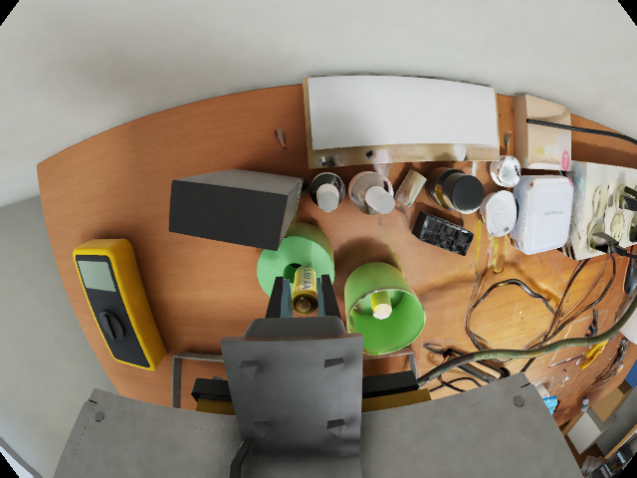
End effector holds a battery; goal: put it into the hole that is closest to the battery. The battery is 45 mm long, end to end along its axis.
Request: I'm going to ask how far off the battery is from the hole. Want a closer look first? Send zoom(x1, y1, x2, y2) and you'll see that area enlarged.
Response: zoom(260, 240, 360, 340)
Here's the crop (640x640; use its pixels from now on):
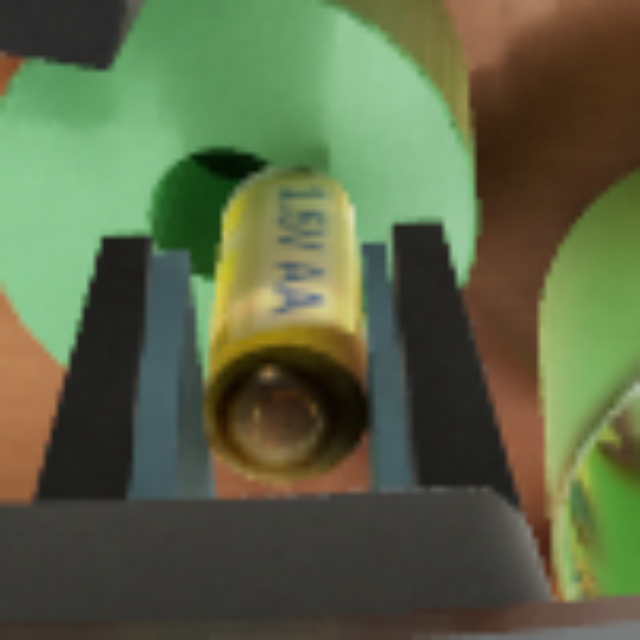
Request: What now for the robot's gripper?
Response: Swing the battery's tail end 3 degrees left and 5 degrees away from the camera, pivoting on its leading end. Move the battery 7.1 mm left and 3.0 mm away from the camera. Then guide it straight in.
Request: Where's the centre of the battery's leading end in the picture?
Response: [289, 224]
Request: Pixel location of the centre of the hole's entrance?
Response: [224, 220]
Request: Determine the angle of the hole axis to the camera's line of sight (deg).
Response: 26
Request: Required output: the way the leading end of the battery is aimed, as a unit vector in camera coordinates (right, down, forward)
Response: [-0.04, -0.24, 0.97]
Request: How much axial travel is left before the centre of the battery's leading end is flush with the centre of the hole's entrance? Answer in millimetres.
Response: 3.8 mm
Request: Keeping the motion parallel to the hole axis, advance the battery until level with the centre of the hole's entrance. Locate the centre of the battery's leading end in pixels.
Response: [291, 209]
